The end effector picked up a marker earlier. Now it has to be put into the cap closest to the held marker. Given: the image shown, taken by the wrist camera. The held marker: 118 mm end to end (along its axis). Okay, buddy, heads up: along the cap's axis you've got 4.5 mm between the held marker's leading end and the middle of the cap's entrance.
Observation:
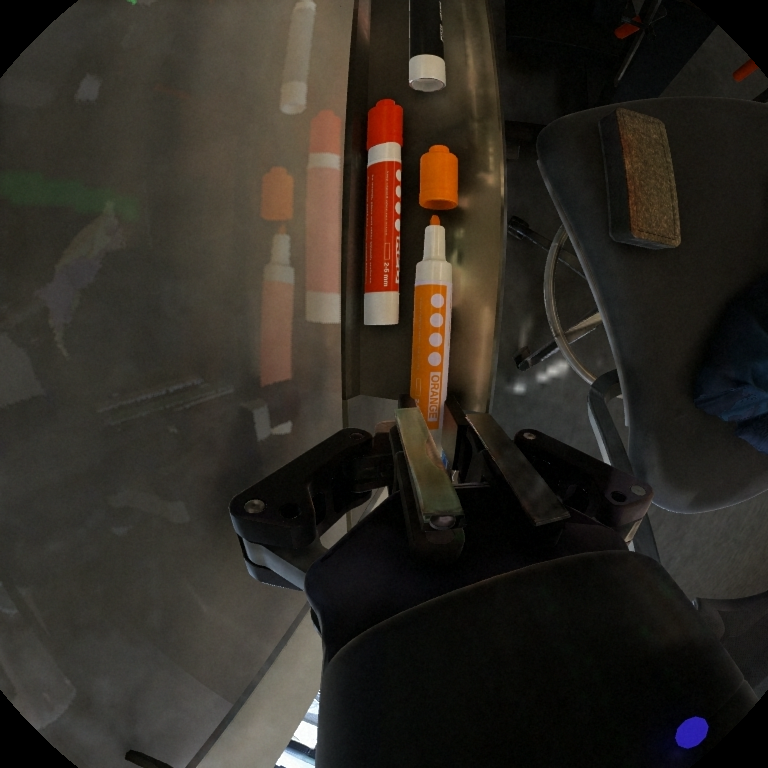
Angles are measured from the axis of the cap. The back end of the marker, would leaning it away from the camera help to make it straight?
Yes
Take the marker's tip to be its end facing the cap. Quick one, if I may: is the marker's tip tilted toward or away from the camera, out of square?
Away
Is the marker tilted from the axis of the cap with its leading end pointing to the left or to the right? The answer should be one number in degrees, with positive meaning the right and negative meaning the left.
-1
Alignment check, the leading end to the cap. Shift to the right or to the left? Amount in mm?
1.5 mm right
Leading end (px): [435, 215]
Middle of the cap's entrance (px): [438, 204]
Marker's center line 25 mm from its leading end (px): [435, 264]
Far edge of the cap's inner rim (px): [438, 208]
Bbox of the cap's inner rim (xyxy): [423, 200, 453, 208]
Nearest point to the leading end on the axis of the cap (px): [438, 213]
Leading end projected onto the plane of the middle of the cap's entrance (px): [435, 207]
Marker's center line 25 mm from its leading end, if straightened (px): [434, 265]
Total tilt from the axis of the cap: 6°
